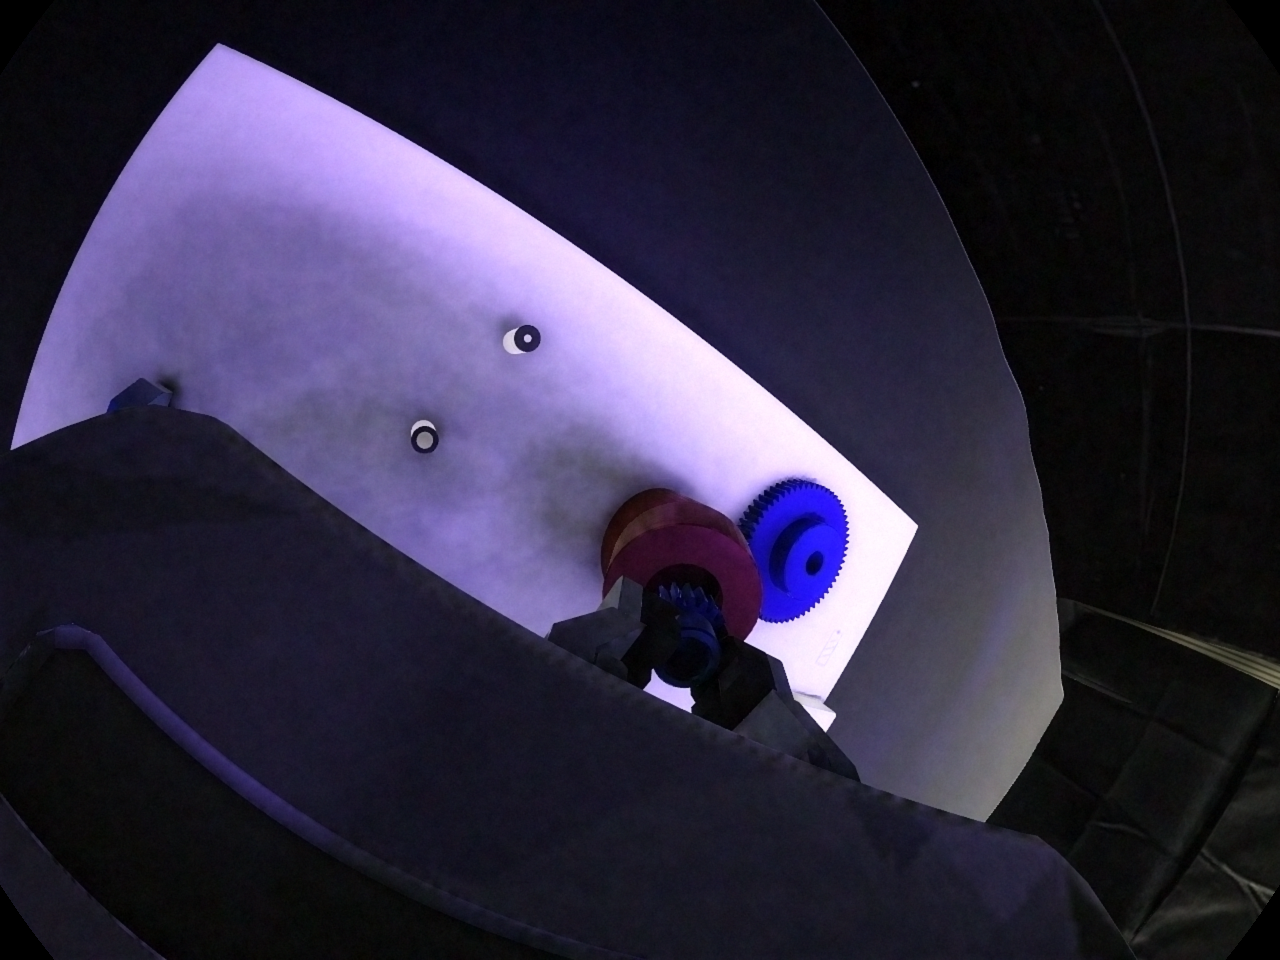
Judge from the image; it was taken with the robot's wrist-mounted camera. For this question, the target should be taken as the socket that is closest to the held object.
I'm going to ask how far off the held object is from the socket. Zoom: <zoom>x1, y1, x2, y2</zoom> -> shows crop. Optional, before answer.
<zoom>560, 520, 750, 710</zoom>
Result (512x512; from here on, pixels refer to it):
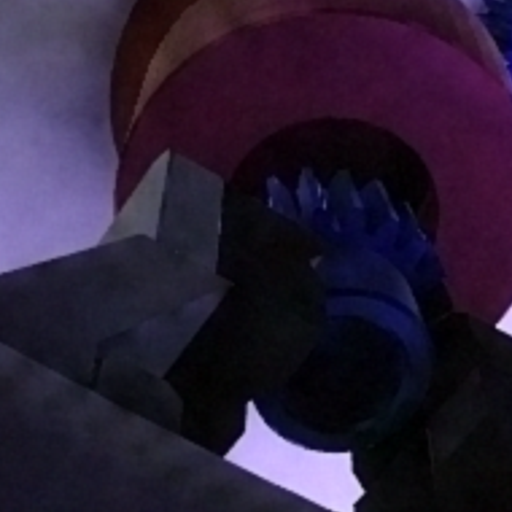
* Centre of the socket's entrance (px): (331, 217)
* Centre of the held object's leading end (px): (316, 276)
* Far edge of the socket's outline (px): (333, 312)
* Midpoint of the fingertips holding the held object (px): (336, 318)
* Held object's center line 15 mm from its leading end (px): (335, 345)
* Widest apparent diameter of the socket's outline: 218 px
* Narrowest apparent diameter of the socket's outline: 194 px
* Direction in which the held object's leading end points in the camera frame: [-0.04, -0.14, 0.99]
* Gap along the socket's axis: 20.1 mm
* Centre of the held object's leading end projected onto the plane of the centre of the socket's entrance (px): (314, 189)
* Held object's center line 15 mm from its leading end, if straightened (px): (317, 357)
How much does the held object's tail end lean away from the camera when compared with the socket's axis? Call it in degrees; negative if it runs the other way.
-4
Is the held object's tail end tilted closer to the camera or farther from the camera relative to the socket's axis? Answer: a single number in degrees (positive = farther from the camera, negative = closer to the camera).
-4
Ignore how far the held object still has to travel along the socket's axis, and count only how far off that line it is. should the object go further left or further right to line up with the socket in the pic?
further right
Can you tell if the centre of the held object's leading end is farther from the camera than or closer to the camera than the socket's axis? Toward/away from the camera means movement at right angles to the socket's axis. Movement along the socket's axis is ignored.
Closer
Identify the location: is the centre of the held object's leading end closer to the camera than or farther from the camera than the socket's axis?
Closer
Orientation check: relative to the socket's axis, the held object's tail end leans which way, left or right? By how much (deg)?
6° right
